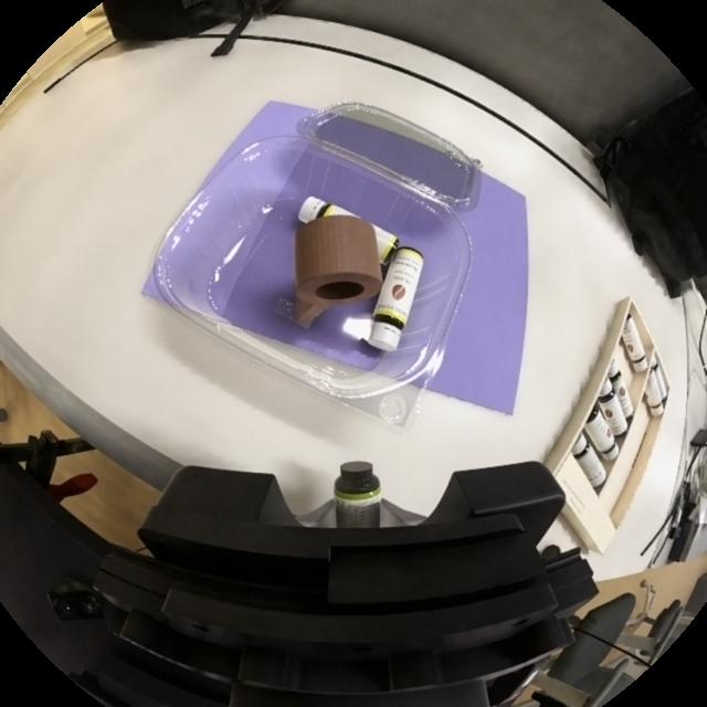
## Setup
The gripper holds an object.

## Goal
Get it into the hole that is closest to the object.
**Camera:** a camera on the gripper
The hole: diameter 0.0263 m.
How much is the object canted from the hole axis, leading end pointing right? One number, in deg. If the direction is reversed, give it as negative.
3
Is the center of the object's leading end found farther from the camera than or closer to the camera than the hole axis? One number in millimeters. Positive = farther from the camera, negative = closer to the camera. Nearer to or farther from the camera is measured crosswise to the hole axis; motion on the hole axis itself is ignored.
-0.3
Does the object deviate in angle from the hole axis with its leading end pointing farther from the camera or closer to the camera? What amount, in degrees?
6 degrees closer
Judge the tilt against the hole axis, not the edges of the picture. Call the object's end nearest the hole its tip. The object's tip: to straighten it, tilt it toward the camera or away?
Away, by 6°.
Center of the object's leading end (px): (356, 466)
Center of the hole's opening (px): (339, 291)
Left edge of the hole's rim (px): (314, 293)
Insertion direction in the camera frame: [-0.09, -0.98, 0.15]
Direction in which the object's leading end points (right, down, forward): [-0.03, -1.00, 0.05]
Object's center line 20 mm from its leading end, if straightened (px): (360, 502)
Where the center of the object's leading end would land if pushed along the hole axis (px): (340, 290)
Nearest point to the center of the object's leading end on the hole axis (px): (355, 465)
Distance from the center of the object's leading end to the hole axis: 0.5 mm
